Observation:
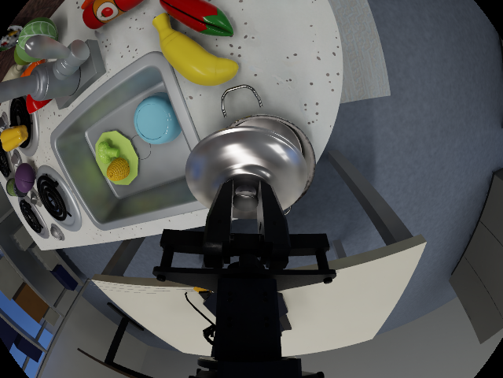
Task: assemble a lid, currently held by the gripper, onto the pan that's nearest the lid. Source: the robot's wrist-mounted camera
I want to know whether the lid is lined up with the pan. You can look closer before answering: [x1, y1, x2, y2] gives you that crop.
[130, 30, 370, 270]
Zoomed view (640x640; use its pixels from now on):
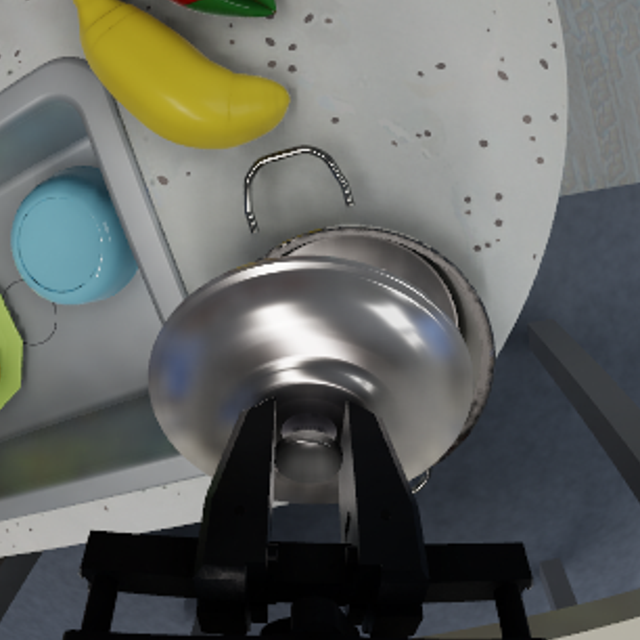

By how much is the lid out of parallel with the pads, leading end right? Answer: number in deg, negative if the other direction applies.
1.4

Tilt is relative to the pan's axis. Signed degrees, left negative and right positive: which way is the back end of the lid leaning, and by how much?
+3.7°

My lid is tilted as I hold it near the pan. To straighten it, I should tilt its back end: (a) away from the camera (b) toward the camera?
b

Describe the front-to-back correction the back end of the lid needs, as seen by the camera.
Leaning toward the camera
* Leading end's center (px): [310, 401]
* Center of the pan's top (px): [352, 372]
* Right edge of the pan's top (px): [493, 386]
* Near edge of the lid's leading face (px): [321, 253]
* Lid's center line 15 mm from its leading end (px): [308, 438]
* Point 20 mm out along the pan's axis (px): [352, 398]
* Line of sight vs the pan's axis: 23.7°
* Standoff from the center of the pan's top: 2.30 cm
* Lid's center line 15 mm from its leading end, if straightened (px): [305, 426]
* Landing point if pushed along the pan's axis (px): [315, 370]
